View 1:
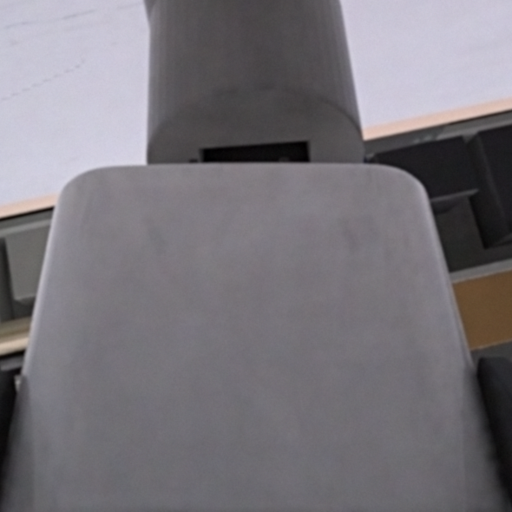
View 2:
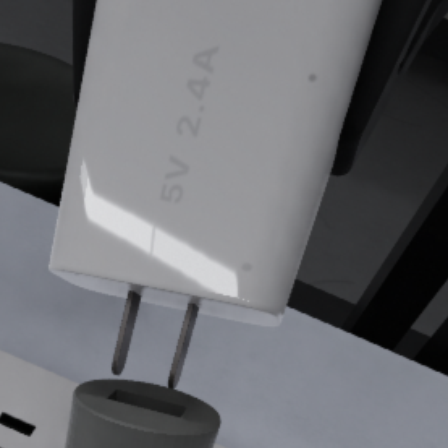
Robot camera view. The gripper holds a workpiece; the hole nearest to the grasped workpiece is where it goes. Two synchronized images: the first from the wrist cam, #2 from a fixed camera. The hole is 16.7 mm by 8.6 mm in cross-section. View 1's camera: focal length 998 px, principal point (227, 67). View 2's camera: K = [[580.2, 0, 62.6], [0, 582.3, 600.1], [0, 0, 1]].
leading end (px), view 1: (238, 166)
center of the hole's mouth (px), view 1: (255, 161)
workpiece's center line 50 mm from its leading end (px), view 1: (247, 466)
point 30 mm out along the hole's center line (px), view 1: (268, 343)
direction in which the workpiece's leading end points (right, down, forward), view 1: [-0.01, -0.55, 0.84]
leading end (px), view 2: (143, 381)
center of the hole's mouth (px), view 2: (147, 402)
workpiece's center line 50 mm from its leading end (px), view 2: (213, 106)
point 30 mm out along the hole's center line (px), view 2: (183, 245)
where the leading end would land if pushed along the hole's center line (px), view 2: (140, 396)
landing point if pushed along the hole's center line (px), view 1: (237, 149)

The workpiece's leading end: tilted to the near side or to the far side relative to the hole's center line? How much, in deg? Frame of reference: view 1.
far side, 13.4°

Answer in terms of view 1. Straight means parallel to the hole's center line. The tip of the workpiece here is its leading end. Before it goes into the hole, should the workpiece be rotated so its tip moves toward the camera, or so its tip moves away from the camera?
It should be rotated so its tip moves toward the camera.

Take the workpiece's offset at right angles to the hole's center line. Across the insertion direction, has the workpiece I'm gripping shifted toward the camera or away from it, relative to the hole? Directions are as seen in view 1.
It has shifted toward the camera.

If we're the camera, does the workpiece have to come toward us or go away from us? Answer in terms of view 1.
away from us

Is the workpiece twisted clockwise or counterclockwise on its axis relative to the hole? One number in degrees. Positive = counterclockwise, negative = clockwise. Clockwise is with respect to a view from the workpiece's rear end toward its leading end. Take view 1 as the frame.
-4.6

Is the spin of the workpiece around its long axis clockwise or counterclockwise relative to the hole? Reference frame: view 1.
clockwise

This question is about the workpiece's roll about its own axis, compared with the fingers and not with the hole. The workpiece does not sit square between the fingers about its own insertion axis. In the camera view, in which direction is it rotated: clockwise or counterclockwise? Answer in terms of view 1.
Clockwise

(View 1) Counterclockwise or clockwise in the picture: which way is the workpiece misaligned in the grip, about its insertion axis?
clockwise

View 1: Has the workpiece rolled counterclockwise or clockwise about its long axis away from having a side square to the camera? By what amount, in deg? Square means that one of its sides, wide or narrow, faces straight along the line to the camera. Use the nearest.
clockwise, 1.9°

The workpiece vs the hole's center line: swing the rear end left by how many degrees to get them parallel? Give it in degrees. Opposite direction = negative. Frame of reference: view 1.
-0.7

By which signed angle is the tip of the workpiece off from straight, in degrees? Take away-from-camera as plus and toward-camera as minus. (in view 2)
-13.3°

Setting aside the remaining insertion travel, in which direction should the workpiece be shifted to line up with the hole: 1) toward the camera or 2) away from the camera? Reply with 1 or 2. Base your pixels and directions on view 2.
1

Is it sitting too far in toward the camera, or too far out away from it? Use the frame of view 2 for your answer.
Too far out away from it

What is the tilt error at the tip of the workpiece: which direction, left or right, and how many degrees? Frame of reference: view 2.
Left, 1.7°

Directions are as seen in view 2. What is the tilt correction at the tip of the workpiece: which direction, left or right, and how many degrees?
Right, 1.7°
